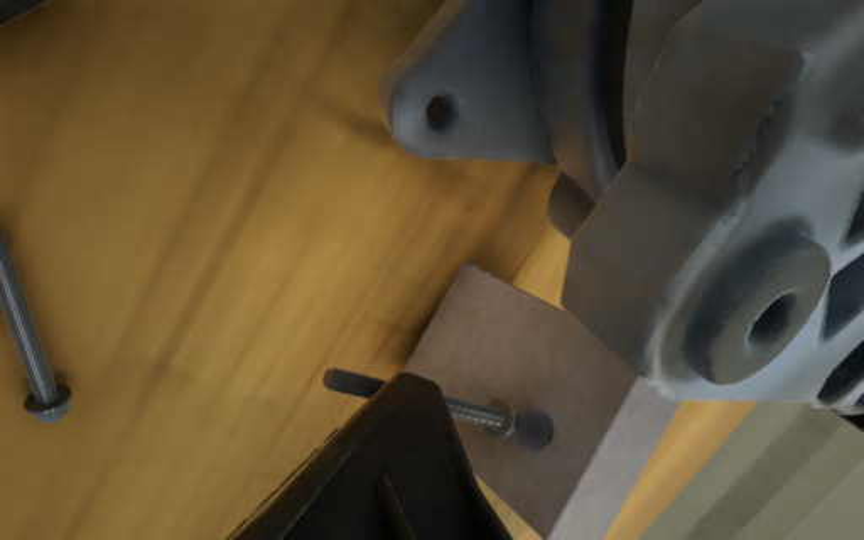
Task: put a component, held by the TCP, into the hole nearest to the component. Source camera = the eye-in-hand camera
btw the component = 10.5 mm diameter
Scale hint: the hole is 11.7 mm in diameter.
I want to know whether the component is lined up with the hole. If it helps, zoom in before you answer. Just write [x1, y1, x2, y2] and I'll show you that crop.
[410, 360, 580, 530]
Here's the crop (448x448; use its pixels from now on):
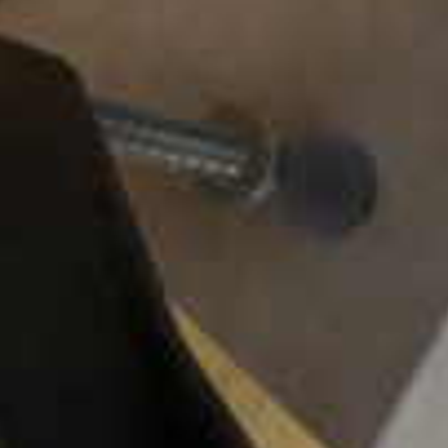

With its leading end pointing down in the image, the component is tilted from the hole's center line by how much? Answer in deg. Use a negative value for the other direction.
-3

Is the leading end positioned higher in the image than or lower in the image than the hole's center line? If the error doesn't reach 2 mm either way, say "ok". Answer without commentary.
ok

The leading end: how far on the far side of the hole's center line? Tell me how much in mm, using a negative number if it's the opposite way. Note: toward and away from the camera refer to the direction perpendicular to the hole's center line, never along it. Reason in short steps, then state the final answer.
Leading end at [267, 163], hole at [326, 184]
Gap along the axis ≈ 2.9 mm
Pushed straight in, it lands at [282, 168]
Its miss has a component of 46.5 px away from the camera
Scale that way ≈ 8.15 px/mm
Offset = 46.5 / 8.15 = 5.7 mm
So: 5.7

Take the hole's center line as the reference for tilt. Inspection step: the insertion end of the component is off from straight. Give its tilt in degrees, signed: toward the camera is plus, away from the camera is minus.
4°

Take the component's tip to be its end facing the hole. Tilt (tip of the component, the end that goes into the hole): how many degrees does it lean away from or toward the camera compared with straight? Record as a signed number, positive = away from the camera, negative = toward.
-4°

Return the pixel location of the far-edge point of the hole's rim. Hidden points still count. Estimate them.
[280, 169]

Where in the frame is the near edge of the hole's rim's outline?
[374, 200]

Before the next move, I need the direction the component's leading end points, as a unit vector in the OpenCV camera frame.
[0.73, 0.32, 0.61]

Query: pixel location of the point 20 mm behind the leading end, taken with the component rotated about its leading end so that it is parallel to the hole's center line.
[147, 124]
